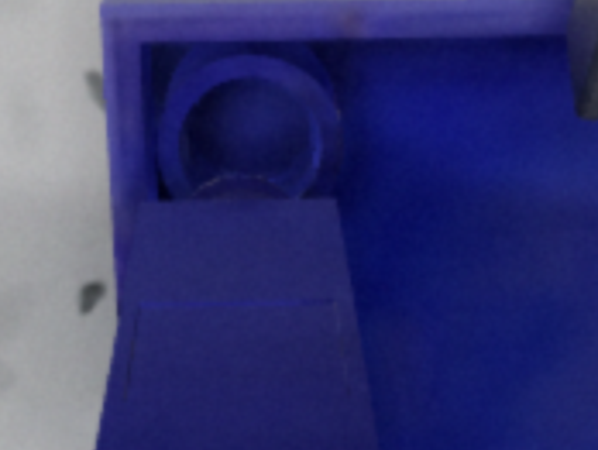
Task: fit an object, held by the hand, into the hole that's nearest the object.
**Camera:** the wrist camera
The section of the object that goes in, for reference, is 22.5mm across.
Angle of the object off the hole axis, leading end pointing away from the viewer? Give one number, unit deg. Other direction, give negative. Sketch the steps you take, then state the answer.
If it were straight, the object would be seen about 19° from end-on
It's seen about 22° from end-on
Its tail end leans 22 - 19 = 3° away from the viewer, so its leading end points toward the viewer
So: -3

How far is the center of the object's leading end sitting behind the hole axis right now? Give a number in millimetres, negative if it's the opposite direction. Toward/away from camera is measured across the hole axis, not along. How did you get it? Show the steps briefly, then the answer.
Leading end at [240, 228], hole at [250, 148]
Gap along the axis ≈ 8.0 mm
Pushed straight in, it lands at [240, 213]
Its miss has a component of 65.6 px away from the viewer
Scale that way ≈ 5.46 px/mm
Offset = 65.6 / 5.46 = 12.0 mm
So: +12.0

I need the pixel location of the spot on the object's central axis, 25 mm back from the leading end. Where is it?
[240, 288]

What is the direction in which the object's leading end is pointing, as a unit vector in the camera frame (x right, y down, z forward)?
[0.01, -0.44, 0.90]

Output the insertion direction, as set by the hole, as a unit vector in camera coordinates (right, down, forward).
[0.01, -0.40, 0.92]

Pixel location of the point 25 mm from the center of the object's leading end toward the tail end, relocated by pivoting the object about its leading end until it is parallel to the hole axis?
[238, 280]
